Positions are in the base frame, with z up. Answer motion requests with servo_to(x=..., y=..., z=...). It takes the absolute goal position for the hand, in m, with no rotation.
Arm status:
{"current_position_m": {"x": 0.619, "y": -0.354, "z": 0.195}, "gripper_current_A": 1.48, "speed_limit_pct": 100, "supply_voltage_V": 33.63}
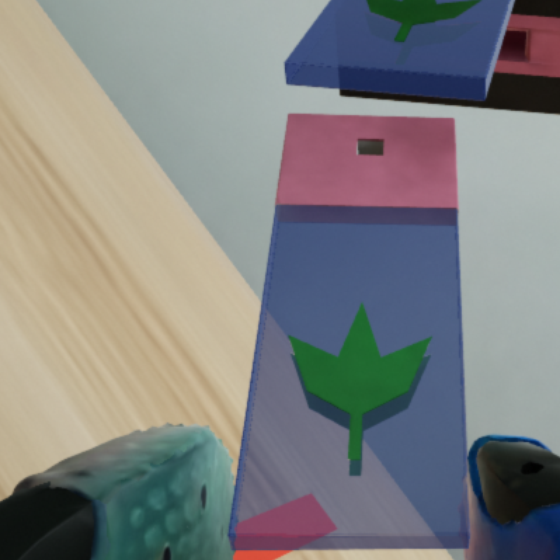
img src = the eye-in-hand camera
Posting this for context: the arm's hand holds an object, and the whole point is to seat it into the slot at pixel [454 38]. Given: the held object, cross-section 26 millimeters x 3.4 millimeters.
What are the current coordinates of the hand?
{"x": 0.619, "y": -0.354, "z": 0.195}
